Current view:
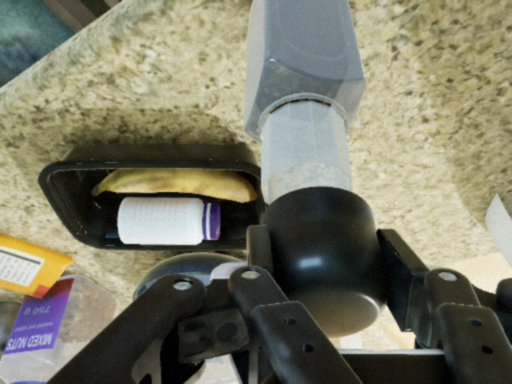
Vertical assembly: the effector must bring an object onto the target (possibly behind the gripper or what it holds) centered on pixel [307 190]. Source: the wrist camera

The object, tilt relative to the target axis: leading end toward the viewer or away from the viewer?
away

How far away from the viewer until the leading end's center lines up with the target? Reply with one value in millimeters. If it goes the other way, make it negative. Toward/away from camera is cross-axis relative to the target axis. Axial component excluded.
0.2

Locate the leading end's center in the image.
(316, 224)

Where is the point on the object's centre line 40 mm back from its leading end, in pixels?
(324, 314)

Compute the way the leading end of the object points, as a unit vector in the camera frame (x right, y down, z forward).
[0.02, -0.74, 0.67]

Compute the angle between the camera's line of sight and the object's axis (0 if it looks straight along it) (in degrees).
52°

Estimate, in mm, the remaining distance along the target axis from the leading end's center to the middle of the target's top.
18.2 mm

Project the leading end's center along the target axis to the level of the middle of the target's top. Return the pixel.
(313, 190)

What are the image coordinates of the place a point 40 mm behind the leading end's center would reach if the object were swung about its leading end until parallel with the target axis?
(324, 317)
